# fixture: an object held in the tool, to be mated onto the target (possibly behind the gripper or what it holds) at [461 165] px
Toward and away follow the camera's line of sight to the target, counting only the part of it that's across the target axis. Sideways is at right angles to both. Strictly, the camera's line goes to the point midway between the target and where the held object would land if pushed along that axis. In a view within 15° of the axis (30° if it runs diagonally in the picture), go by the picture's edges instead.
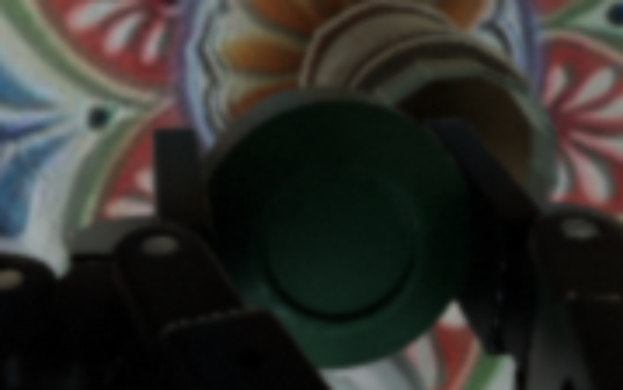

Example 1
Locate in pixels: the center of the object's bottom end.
[318, 207]

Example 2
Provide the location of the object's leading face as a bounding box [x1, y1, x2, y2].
[192, 84, 441, 325]

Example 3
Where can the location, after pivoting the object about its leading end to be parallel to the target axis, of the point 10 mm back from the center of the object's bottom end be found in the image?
[323, 226]

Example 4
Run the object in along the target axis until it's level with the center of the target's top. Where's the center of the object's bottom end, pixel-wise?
[310, 182]

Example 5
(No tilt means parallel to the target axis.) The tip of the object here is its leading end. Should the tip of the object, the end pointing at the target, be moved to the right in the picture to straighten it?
Yes

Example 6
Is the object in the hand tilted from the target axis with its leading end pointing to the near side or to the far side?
Near side

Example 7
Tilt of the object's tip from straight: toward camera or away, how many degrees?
Toward, 3.9°
